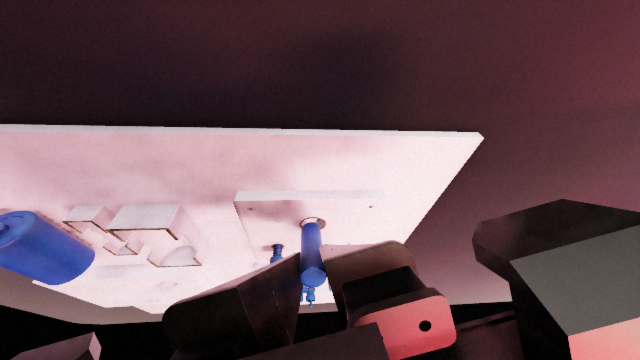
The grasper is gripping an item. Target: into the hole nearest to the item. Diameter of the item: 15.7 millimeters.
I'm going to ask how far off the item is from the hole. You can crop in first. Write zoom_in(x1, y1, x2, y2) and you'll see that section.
zoom_in(250, 200, 370, 320)
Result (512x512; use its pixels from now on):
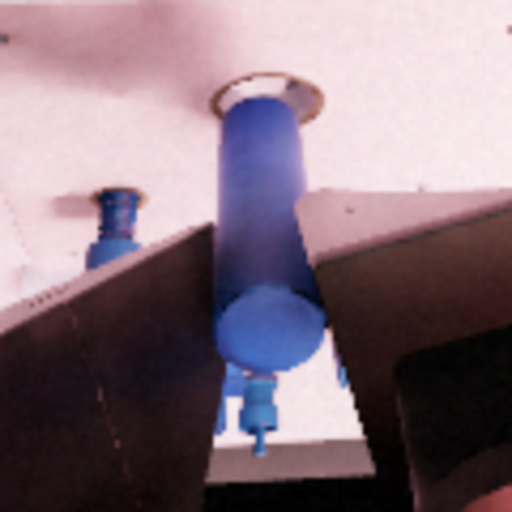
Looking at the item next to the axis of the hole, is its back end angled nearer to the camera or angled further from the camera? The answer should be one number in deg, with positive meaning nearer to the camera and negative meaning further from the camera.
27
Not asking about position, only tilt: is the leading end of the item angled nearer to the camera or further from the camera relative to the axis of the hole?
Further
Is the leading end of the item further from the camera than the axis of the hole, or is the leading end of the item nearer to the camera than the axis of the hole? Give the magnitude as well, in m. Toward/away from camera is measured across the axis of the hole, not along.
0.000 m
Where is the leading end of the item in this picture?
(259, 130)
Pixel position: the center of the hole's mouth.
(267, 104)
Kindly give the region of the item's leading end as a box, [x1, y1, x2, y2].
[218, 94, 300, 165]
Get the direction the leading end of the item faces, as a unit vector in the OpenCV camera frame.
[-0.07, -0.32, 0.94]
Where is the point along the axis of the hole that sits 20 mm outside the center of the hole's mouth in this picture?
(272, 202)
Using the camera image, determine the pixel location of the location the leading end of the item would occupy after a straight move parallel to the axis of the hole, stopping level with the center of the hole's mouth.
(258, 105)
